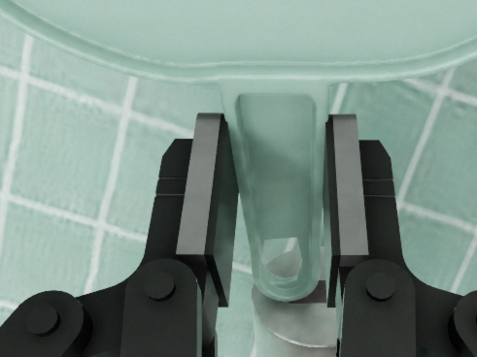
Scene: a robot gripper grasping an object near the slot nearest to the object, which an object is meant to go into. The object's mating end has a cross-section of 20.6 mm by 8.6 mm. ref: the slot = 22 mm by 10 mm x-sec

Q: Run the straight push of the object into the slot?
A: Not yet. Swing the object's tail end 8.7 deg to the far side, pivoting on its leading end. Move the object 10.5 mm right and 1.0 mm to the far side. Then push it straight in.
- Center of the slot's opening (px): (319, 291)
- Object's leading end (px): (286, 292)
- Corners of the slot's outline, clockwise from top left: (285, 280), (351, 279), (354, 302), (285, 303)
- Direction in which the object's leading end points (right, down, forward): [-0.01, 0.58, 0.81]
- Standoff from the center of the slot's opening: 0.5 mm
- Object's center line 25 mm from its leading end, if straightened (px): (285, 234)
